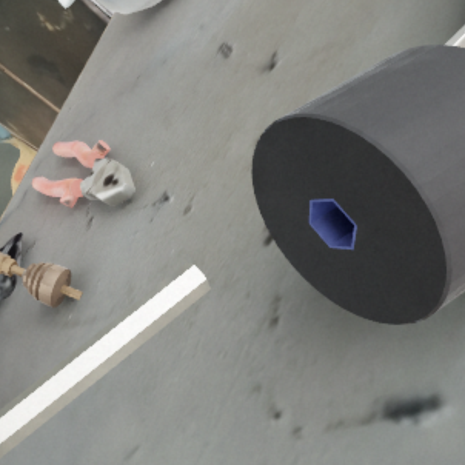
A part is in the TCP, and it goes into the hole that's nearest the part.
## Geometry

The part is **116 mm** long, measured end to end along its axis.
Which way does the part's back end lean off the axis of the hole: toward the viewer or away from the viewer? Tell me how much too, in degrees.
Away, 6°

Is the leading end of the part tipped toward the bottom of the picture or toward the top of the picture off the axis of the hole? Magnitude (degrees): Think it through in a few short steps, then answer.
Leading end at (199, 275)
30 mm back along its center line: (82, 370)
If it were straight, that would be at (71, 354)
The difference has a component of 18.6 px toward the bottom of the picture
At about 5.28 px/mm, that's 18.6 / 5.28 = 3.5 mm
Its back end leans asin(3.5 / 30) = 7° that way, so its leading end points toward the top of the picture
Final answer: Up, 7°

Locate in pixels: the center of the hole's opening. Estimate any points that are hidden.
(331, 224)

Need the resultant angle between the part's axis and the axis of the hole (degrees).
9°
